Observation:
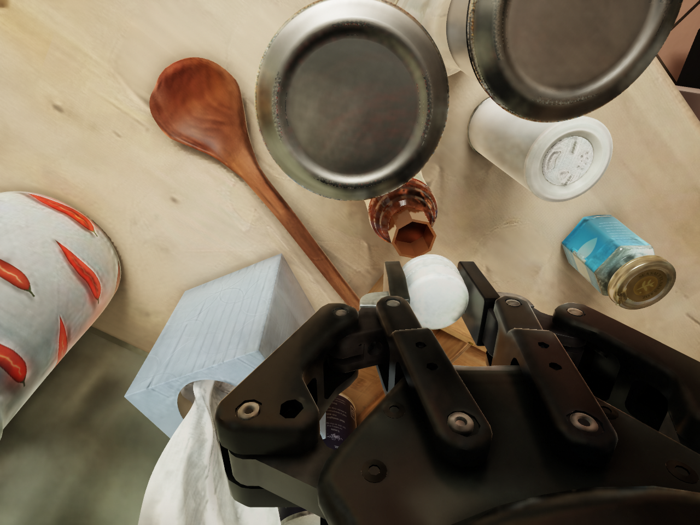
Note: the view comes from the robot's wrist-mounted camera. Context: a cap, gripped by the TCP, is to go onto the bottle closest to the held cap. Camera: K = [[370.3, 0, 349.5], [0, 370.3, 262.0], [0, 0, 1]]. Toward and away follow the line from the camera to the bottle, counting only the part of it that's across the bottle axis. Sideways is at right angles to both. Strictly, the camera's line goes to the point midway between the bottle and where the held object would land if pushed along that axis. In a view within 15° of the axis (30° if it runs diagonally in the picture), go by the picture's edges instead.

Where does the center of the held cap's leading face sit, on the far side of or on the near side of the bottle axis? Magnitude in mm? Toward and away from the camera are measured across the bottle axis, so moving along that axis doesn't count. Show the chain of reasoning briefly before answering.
Leading end at (427, 282), bottle at (413, 239)
Gap along the axis ≈ 34.5 mm
Pushed straight on, it lands at (413, 247)
Its miss has a component of 7.3 px to the far side
Scale that way ≈ 1.58 px/mm
Offset = 7.3 / 1.58 = 4.6 mm
Answer: far side, 4.6 mm
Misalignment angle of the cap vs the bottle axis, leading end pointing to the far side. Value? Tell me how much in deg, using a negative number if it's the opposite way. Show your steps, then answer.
If it were straight, the cap would be seen about 36° from end-on
It's seen about 30° from end-on
Its tail end leans 36 - 30 = 6° to the near side, so its leading end points to the far side
Answer: 6
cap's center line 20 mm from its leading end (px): (436, 304)
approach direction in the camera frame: [-0.04, -0.51, 0.86]
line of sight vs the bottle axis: 30 deg
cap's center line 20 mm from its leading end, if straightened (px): (437, 308)
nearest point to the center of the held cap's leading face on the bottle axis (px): (428, 273)
